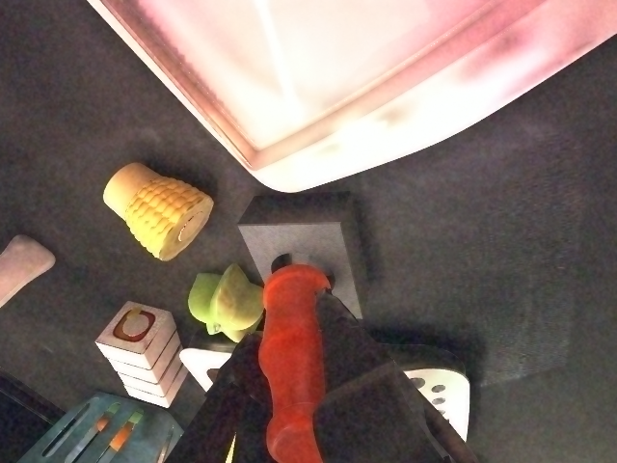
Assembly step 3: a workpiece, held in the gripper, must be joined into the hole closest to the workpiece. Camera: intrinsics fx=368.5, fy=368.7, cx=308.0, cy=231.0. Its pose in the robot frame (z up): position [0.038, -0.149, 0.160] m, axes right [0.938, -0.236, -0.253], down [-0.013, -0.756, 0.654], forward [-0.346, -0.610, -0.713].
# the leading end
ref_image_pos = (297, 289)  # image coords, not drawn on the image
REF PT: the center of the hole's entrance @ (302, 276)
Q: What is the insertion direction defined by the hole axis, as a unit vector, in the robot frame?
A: [0.00, 0.00, -1.00]
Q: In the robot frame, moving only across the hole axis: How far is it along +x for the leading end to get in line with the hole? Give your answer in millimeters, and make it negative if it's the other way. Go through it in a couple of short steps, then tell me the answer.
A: Move right ≈ 0.2 mm, along [0.89, -0.46, 0.00]
Move farther from the camera ≈ 0.7 mm, along [-0.46, -0.89, 0.00]
x: 0.2 × 0.89 + 0.7 × -0.46 = -0.1 mm
So: -0.1
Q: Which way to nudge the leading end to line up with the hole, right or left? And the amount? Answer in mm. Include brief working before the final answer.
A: Leading end at (297, 289), hole at (302, 276)
Gap along the axis ≈ 9.1 mm
Pushed straight in, it lands at (302, 275)
Its miss has a component of 0.5 px left
Scale that way ≈ 2.11 px/mm
Offset = 0.5 / 2.11 = 0.2 mm
So: 0.2 mm right
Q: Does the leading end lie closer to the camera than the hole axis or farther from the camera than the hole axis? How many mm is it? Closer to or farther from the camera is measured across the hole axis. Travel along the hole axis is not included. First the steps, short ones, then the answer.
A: Leading end at (297, 289), hole at (302, 276)
Gap along the axis ≈ 9.1 mm
Pushed straight in, it lands at (302, 275)
Its miss has a component of 0.9 px closer to the camera
Scale that way ≈ 1.33 px/mm
Offset = 0.9 / 1.33 = 0.7 mm
So: 0.7 mm closer
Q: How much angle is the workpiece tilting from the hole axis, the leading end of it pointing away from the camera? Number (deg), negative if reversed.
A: 20
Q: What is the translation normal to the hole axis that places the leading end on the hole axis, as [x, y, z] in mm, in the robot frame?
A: [-0.1, -0.7, 0.0]
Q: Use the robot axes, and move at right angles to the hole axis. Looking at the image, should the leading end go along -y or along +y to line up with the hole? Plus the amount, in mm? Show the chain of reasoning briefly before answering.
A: Move right ≈ 0.2 mm, along [0.89, -0.46, 0.00]
Move farther from the camera ≈ 0.7 mm, along [-0.46, -0.89, 0.00]
y: 0.2 × -0.46 + 0.7 × -0.89 = -0.7 mm
So: 0.7 mm -y
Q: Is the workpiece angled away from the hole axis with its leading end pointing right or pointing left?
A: left
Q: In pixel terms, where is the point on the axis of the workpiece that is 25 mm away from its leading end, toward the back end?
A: (298, 327)
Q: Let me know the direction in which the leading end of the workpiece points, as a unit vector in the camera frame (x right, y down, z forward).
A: [-0.05, -0.45, 0.89]
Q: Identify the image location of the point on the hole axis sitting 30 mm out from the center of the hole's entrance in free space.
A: (283, 329)
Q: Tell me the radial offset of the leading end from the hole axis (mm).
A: 0.7
